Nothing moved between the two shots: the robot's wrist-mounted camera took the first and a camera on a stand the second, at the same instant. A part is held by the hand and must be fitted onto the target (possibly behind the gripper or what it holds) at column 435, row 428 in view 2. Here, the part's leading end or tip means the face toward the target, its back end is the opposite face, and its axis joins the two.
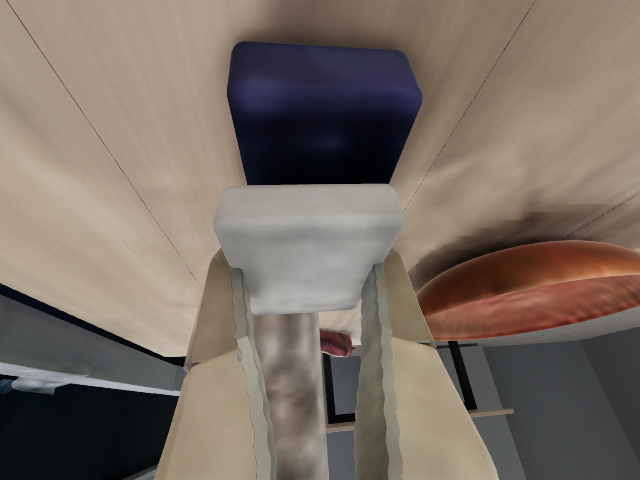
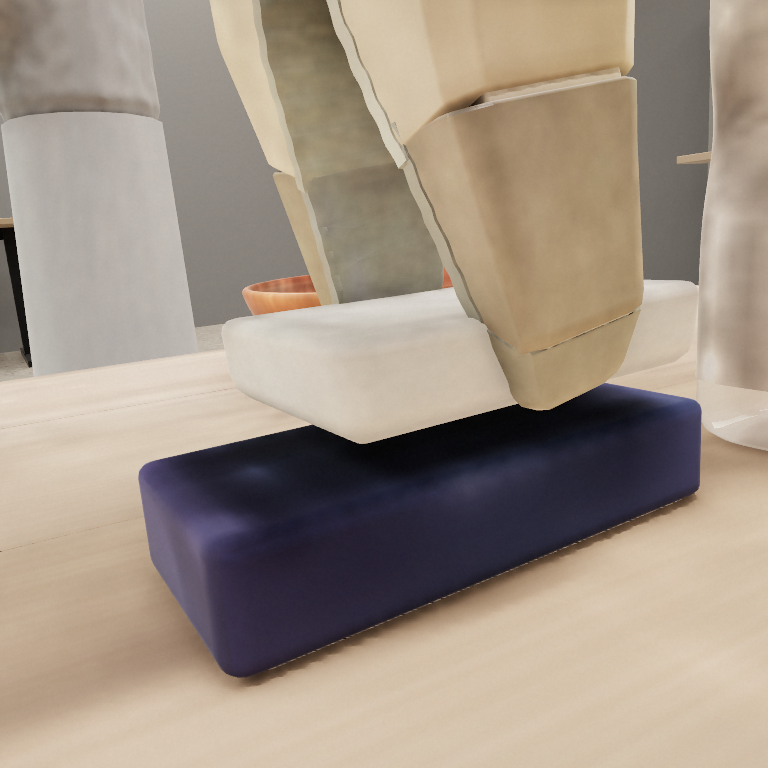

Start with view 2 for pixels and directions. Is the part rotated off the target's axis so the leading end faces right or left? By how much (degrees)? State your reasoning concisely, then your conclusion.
Leading end at (463, 383)
10 mm back along its center line: (460, 342)
If it were straight, that would be at (461, 341)
The difference has a component of 0.3 px left
At about 4.24 px/mm, that's 0.3 / 4.24 = 0.1 mm
Its back end leans asin(0.1 / 10) = 1° that way, so its leading end points right
=> 1° right
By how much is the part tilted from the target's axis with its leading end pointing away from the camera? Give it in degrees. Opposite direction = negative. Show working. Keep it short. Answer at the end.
Leading end at (463, 383)
10 mm back along its center line: (460, 342)
If it were straight, that would be at (461, 341)
The difference has a component of 0.0 px closer to the camera
At about 0.67 px/mm, that's 0.0 / 0.67 = 0.0 mm
Its back end leans asin(0.0 / 10) = 0° that way
=> 0
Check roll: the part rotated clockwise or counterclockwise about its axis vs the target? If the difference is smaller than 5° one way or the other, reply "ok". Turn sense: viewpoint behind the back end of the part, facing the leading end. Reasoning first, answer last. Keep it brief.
Across its leading end, its midline runs from (293, 422) to (592, 353)
Matched to the target, that would run from (293, 422) to (592, 353)
So it's rolled about 0°
=> ok
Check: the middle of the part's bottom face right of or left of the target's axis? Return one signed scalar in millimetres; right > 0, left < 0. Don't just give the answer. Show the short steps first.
Leading end at (463, 383), target at (435, 428)
Gap along the axis ≈ 11.3 mm
Pushed straight on, it lands at (465, 428)
Its miss has a component of 30.3 px right
Scale that way ≈ 4.1 px/mm
Offset = 30.3 / 4.1 = 7.4 mm
=> 7.4
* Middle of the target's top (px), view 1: (317, 218)
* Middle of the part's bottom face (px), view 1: (307, 244)
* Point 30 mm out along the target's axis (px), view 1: (322, 275)
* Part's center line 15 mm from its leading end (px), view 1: (309, 272)
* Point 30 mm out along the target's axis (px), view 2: (427, 307)
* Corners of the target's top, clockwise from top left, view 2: (128, 463), (543, 369), (710, 397), (214, 548)
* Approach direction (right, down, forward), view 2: [0.07, 0.97, 0.21]
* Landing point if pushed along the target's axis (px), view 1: (306, 224)
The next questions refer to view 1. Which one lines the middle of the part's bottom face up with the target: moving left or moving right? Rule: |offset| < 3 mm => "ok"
Right
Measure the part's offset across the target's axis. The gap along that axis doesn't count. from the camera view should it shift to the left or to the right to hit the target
to the right
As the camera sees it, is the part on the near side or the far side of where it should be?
the far side
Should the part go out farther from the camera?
No
